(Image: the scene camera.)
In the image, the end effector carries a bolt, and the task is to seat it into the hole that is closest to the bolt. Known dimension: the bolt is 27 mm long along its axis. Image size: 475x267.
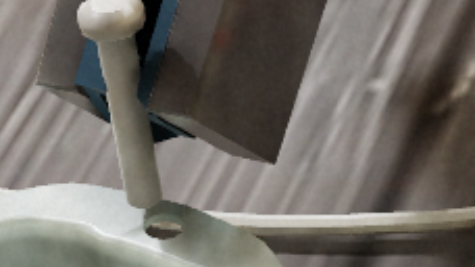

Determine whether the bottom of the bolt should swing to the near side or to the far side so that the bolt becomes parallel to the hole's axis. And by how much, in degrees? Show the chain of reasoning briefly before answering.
Bottom at (145, 201)
20 mm back along its center line: (119, 58)
If it were straight, that would be at (135, 58)
The difference has a component of 1.8 px to the far side
At about 5.33 px/mm, that's 1.8 / 5.33 = 0.3 mm
Its upper end leans asin(0.3 / 20) = 1° that way, so its bottom points to the near side
Final answer: 1° to the far side
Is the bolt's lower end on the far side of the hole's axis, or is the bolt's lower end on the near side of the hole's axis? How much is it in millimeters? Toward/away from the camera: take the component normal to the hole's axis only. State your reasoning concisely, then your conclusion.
Bottom at (145, 201), hole at (164, 226)
Gap along the axis ≈ 1.7 mm
Pushed straight in, it lands at (145, 212)
Its miss has a component of 15.0 px to the far side
Scale that way ≈ 5.51 px/mm
Offset = 15.0 / 5.51 = 2.7 mm
Final answer: 2.7 mm to the far side
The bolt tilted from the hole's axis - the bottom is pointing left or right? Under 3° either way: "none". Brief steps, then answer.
Bottom at (145, 201)
20 mm back along its center line: (119, 58)
If it were straight, that would be at (135, 58)
The difference has a component of 16.6 px left
At about 9.13 px/mm, that's 16.6 / 9.13 = 1.8 mm
Its upper end leans asin(1.8 / 20) = 5° that way, so its bottom points right
Final answer: right
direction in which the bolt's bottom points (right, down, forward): [0.17, 0.78, 0.61]
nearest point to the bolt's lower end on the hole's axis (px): (163, 215)
